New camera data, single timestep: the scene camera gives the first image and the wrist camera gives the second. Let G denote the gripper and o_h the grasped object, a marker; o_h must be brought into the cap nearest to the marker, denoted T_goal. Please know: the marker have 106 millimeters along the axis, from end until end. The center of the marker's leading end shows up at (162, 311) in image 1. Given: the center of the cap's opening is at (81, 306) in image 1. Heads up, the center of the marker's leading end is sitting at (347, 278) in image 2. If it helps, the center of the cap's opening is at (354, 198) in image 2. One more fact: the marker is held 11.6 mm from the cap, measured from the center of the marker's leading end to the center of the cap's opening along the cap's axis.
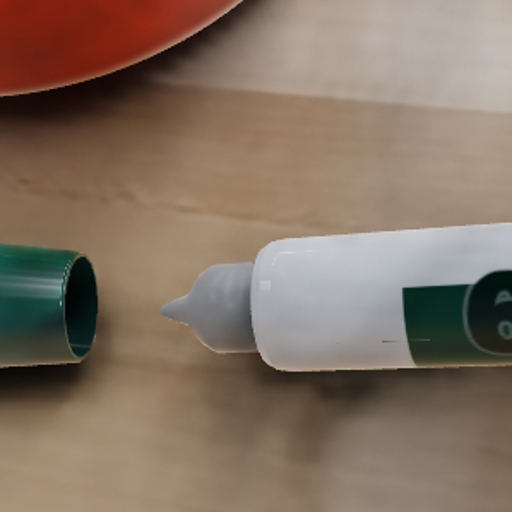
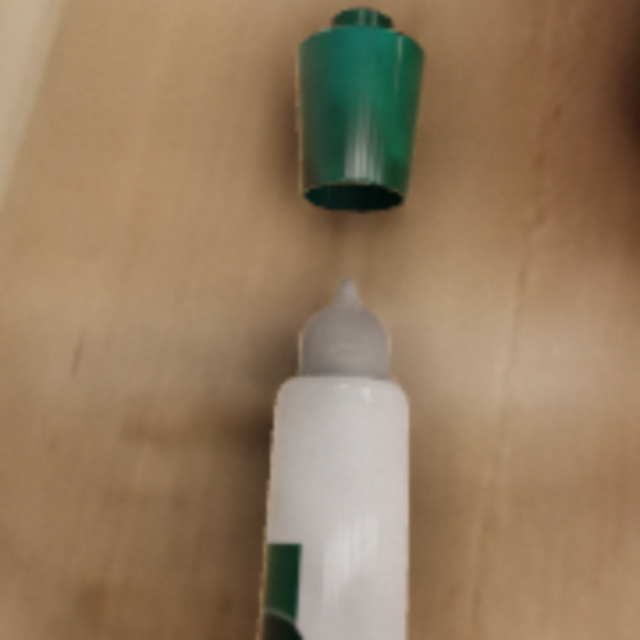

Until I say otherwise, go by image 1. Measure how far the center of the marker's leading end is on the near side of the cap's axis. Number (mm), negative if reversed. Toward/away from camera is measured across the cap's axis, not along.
0
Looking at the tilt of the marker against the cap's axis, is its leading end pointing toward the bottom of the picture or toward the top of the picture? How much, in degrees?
Down, 4 degrees
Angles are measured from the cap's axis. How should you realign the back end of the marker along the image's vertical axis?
Tilt it down
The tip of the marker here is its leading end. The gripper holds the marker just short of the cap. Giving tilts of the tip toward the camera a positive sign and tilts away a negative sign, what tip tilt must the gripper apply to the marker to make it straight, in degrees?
+5°
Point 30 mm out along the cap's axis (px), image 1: (296, 312)
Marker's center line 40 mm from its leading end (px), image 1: (460, 296)
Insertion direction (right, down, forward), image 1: [-0.96, -0.03, 0.29]
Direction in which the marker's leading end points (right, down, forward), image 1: [-0.92, 0.04, 0.38]
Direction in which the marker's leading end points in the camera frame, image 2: [0.05, -0.93, 0.36]
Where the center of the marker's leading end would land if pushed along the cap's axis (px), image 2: (351, 198)
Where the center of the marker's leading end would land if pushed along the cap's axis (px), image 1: (80, 309)
